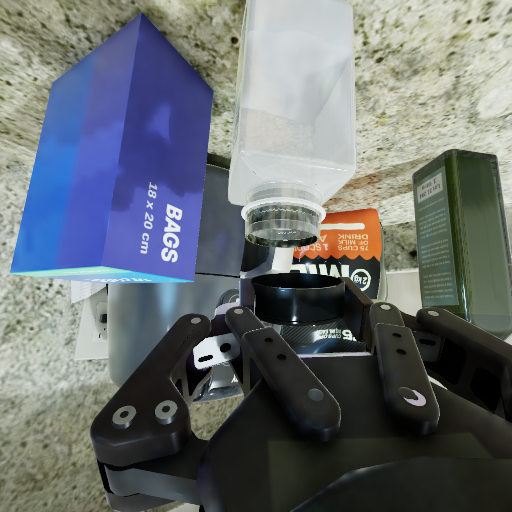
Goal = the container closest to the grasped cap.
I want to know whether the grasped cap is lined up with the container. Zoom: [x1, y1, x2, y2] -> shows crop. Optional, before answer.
[220, 150, 400, 330]
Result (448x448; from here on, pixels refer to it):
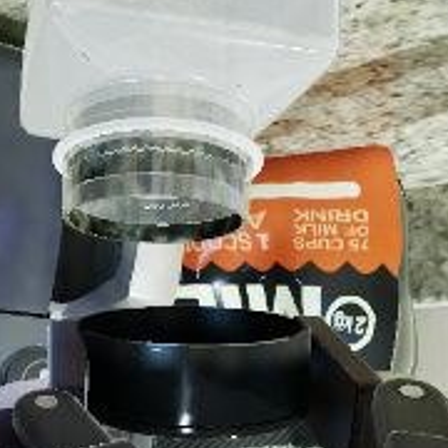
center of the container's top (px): [154, 222]
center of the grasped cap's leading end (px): [189, 322]
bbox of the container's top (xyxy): [62, 193, 248, 244]
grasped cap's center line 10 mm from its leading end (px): [189, 364]
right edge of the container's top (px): [248, 224]
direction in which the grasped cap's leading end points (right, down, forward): [-0.01, -1.00, -0.09]
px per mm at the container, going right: 3.8
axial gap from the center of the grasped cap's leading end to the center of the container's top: 28 mm
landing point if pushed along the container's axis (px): [192, 208]
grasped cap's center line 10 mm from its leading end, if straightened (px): [188, 365]
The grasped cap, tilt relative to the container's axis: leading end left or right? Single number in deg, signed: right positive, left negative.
-1
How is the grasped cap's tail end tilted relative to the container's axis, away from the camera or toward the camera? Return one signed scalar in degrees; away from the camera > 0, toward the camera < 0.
17
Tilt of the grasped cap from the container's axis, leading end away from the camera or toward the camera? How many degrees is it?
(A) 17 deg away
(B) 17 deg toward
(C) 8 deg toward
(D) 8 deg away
B
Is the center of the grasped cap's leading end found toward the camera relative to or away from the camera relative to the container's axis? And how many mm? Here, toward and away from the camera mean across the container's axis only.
Hard to tell from this view: somewhere between 17 mm toward and 6 mm toward. I'd look again from closer, or from another side.
